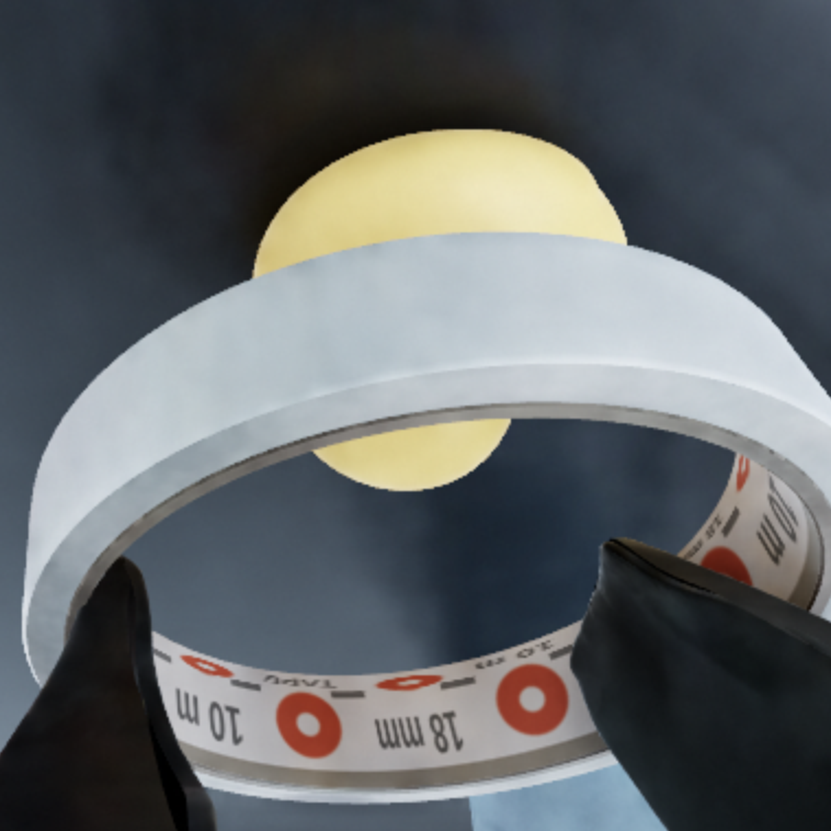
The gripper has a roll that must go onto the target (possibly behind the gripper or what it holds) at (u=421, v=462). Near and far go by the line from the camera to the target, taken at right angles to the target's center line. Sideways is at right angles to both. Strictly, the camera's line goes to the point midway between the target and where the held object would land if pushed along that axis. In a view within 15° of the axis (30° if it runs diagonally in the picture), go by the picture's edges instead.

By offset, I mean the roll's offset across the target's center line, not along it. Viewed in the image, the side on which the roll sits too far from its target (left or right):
Left
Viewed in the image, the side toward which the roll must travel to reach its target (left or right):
Right
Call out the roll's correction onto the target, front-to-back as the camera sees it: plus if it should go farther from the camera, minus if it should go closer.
-7.1 mm
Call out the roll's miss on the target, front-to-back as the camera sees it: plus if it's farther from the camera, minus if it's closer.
+7.1 mm
